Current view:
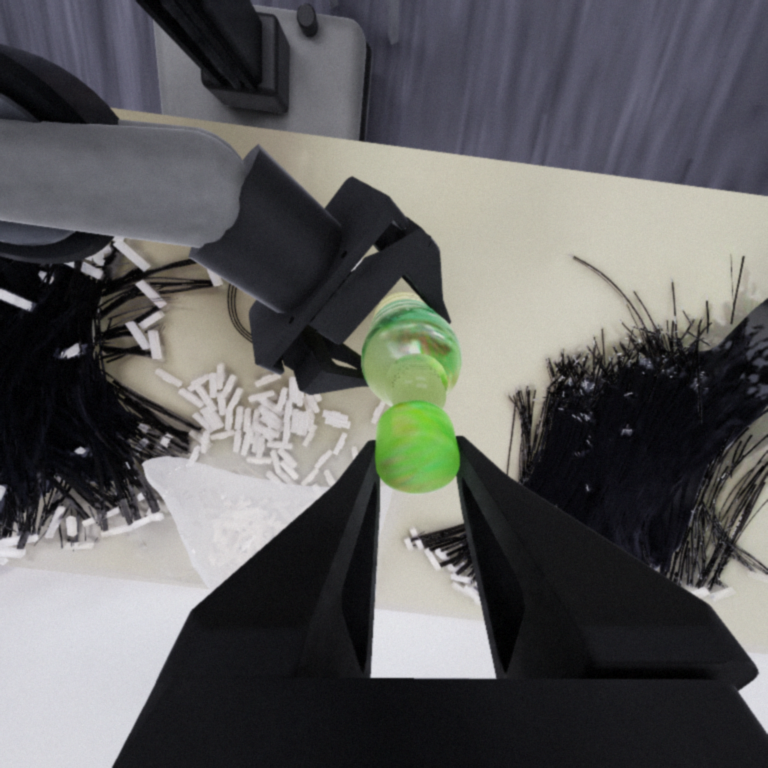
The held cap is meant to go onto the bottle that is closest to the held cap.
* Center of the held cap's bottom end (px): (414, 431)
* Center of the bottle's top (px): (418, 397)
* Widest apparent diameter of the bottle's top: 55 px
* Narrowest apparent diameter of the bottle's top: 50 px
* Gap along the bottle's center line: 19 mm
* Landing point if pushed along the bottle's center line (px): (411, 411)
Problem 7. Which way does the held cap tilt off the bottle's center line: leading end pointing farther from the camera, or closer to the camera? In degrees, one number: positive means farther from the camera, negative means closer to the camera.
-10
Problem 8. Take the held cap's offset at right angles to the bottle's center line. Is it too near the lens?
No
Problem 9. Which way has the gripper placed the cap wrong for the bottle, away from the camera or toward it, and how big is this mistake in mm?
Away from the camera, 6 mm.
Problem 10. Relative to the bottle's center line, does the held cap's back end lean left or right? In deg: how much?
Left, 1°
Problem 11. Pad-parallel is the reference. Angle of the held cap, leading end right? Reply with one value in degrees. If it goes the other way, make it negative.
0
